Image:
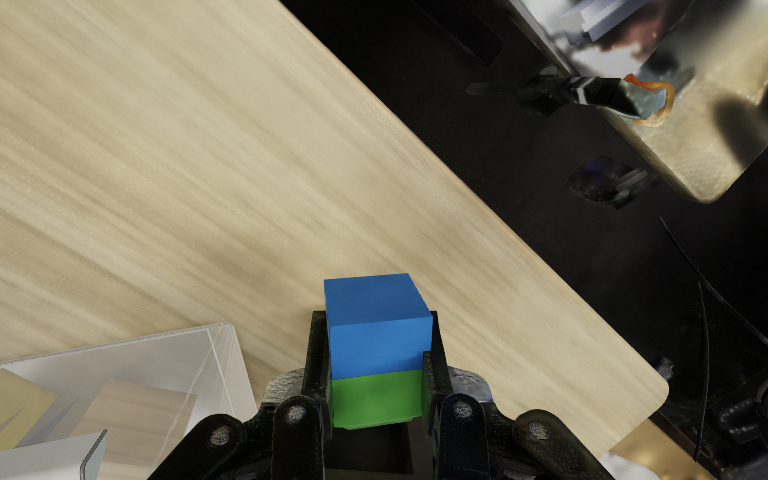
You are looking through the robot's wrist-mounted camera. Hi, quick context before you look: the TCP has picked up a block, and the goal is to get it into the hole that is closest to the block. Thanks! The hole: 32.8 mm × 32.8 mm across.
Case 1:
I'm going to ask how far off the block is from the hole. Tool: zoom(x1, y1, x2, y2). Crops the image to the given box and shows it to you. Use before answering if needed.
zoom(210, 190, 500, 480)
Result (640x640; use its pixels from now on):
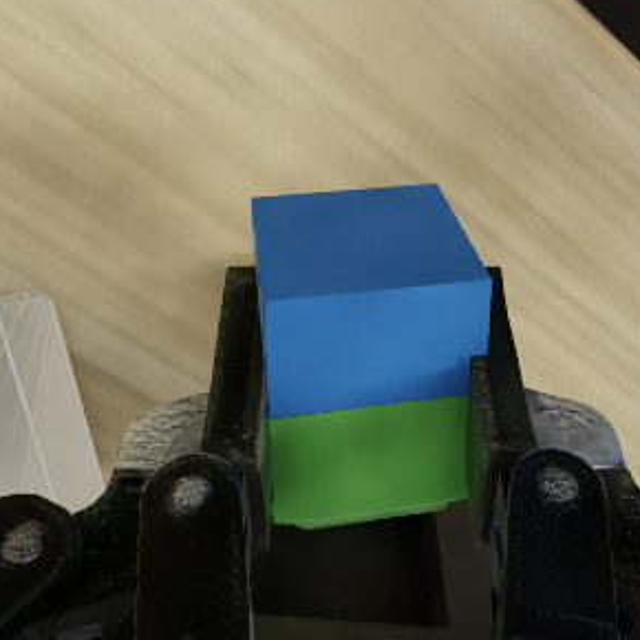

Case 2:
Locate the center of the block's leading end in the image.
(361, 461)

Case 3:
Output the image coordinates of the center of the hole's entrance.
(348, 539)

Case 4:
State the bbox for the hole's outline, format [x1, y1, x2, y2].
[246, 464, 449, 628]

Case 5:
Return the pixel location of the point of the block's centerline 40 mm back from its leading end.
(361, 254)

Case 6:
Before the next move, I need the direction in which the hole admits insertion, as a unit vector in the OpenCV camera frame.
[-0.15, 0.93, 0.34]

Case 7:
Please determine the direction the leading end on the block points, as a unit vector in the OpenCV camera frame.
[-0.01, 0.94, 0.35]

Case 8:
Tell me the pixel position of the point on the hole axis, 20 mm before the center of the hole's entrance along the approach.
(364, 448)

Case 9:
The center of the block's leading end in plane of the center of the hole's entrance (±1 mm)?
No

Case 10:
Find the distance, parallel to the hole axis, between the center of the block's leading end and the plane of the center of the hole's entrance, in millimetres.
18 mm

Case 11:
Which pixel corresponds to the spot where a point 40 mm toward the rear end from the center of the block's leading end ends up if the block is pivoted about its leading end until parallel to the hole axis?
(398, 255)

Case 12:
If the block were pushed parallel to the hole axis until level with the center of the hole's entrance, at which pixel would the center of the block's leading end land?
(347, 540)

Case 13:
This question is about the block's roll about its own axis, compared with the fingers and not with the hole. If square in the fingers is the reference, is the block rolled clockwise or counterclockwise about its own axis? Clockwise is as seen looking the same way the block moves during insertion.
Counterclockwise

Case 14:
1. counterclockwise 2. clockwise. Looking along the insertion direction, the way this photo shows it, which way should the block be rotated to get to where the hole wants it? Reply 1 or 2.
2

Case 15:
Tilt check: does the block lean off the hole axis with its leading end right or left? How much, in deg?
Right, 8°

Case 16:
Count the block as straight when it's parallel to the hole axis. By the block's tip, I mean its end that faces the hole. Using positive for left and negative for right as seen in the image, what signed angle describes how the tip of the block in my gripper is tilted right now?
-8°

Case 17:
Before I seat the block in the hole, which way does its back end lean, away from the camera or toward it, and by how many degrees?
Toward the camera, by 2 degrees.
